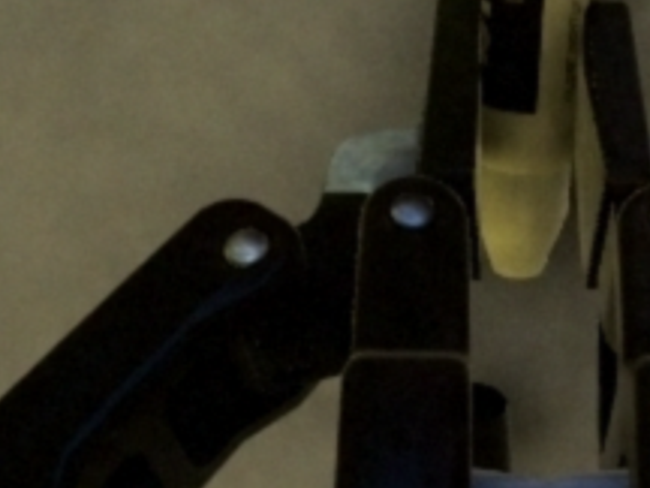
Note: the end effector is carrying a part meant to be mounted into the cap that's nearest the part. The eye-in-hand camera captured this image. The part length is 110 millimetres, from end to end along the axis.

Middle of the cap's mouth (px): x=465, y=405
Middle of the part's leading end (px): x=517, y=267
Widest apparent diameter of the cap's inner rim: 82 px
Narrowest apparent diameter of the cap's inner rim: 44 px
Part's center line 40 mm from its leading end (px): x=532, y=21
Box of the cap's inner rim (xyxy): [424, 383, 506, 428]
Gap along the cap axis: 28.5 mm
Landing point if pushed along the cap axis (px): x=513, y=414
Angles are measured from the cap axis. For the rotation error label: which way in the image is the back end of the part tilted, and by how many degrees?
Right, 2°
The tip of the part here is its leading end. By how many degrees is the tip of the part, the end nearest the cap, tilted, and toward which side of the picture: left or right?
2° to the left
